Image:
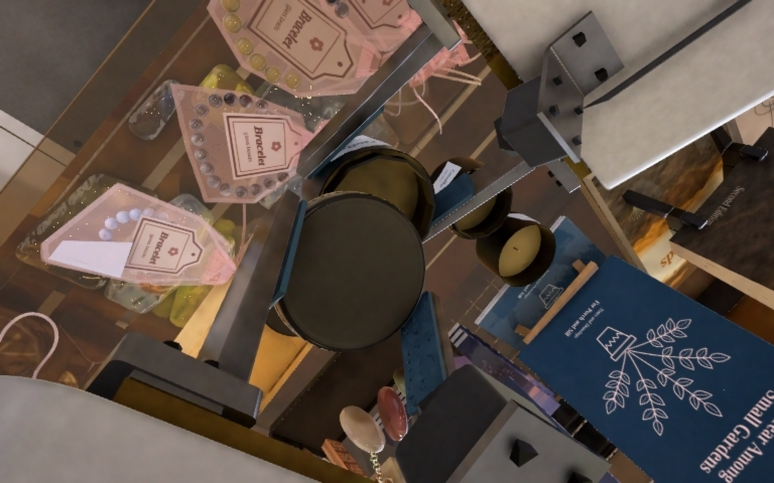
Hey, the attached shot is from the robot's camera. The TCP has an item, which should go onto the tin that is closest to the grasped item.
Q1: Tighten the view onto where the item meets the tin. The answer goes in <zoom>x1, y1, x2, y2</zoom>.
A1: <zoom>70, 30, 450, 410</zoom>
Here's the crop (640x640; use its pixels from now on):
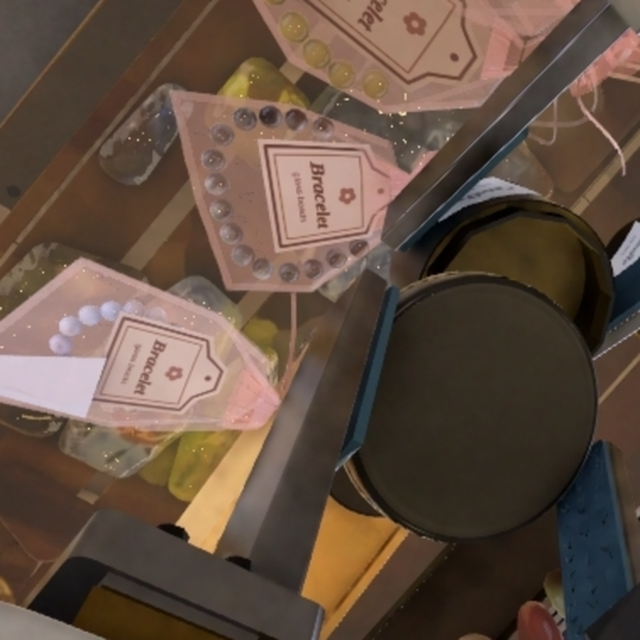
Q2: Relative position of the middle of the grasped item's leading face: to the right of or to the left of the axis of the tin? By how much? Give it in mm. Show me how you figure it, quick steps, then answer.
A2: Leading end at (468, 405), tin at (525, 311)
Gap along the axis ≈ 30.0 mm
Pushed straight on, it lands at (440, 360)
Its miss has a component of 86.4 px to the left
Scale that way ≈ 3.32 px/mm
Offset = 86.4 / 3.32 = 26.0 mm
=> 26.0 mm left
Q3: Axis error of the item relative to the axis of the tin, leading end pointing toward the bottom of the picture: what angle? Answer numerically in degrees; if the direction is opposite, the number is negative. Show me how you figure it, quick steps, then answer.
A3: Leading end at (468, 405)
10 mm back along its center line: (483, 411)
If it were straight, that would be at (479, 423)
The difference has a component of 10.1 px toward the top of the picture
At about 3.68 px/mm, that's 10.1 / 3.68 = 2.7 mm
Its tail end leans asin(2.7 / 10) = 16° that way, so its leading end points toward the bottom of the picture
=> 16
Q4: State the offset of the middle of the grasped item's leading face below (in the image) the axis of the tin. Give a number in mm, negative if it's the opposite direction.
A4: 11.6
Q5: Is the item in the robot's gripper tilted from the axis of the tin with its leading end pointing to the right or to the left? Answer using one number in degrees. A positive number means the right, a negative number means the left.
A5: -6
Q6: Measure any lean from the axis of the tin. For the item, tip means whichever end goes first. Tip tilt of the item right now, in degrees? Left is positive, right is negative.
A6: +6°
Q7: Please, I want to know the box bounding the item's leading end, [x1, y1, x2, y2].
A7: [332, 270, 584, 535]
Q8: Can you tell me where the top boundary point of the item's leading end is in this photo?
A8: (449, 271)
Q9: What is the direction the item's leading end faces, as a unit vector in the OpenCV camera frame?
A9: [-0.43, -0.09, 0.90]
